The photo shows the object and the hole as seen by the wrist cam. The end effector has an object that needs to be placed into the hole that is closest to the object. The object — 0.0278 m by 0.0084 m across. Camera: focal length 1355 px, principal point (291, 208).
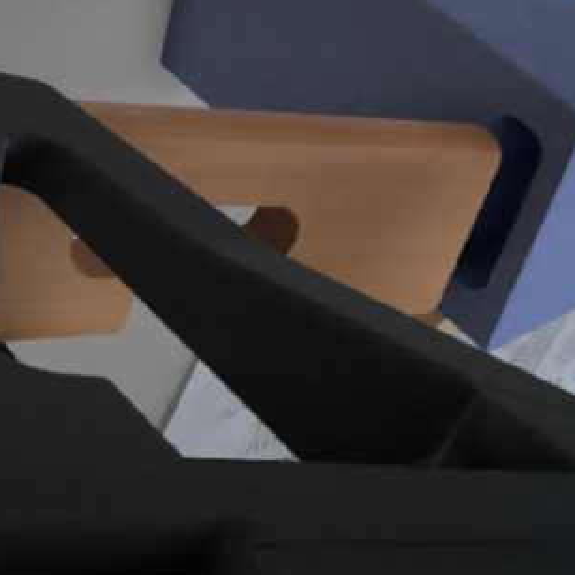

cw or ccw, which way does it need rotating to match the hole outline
cw
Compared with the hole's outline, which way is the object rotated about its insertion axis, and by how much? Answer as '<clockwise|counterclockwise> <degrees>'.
counterclockwise 6
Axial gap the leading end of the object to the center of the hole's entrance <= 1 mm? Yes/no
No
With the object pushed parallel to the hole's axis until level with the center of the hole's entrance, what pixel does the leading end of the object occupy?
(490, 203)
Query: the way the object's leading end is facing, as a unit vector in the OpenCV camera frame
[0.76, 0.00, 0.65]
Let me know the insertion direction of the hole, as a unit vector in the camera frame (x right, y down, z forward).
[0.73, -0.26, 0.63]
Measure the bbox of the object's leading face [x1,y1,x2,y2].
[399, 126, 500, 311]
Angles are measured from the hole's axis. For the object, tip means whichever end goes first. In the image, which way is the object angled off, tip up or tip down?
Tip down
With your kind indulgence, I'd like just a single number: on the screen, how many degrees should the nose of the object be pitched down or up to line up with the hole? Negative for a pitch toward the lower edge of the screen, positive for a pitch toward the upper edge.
+14°
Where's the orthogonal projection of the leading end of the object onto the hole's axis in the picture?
(447, 222)
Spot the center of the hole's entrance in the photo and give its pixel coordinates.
(489, 205)
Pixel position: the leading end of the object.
(448, 220)
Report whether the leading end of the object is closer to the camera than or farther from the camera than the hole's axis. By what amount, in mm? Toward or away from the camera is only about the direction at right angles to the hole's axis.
Closer, 0.3 mm
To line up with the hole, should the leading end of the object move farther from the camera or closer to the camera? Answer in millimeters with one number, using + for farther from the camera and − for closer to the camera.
0.3
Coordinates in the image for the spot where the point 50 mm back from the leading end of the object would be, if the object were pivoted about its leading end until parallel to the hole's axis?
(157, 335)
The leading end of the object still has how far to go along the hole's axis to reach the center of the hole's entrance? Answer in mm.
8.9 mm
